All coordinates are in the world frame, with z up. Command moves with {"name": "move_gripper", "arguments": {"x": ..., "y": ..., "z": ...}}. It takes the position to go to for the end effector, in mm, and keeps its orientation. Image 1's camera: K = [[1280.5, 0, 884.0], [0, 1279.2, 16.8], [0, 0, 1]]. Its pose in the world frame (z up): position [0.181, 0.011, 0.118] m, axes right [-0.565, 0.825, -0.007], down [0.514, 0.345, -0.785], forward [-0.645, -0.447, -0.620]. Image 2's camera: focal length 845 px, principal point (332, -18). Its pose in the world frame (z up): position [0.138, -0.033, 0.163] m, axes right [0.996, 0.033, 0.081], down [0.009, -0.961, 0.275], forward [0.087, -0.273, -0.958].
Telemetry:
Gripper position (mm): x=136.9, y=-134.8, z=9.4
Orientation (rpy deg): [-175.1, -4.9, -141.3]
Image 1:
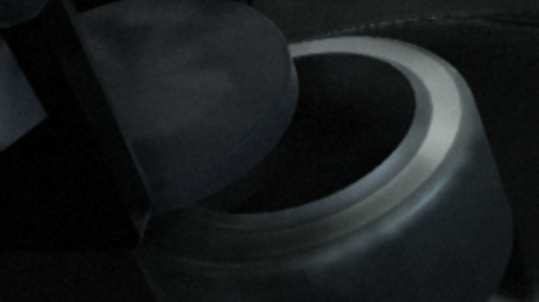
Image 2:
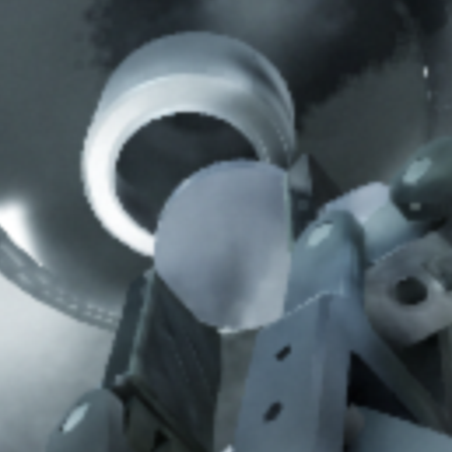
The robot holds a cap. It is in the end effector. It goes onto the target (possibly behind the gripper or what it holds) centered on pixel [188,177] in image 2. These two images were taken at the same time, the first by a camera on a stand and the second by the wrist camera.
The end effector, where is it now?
x=136.9, y=-134.8, z=9.4

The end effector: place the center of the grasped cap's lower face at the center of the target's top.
{"name": "move_gripper", "arguments": {"x": 125.8, "y": -123.3, "z": 4.5}}

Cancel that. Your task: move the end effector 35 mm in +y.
{"name": "move_gripper", "arguments": {"x": 136.9, "y": -99.8, "z": 9.4}}
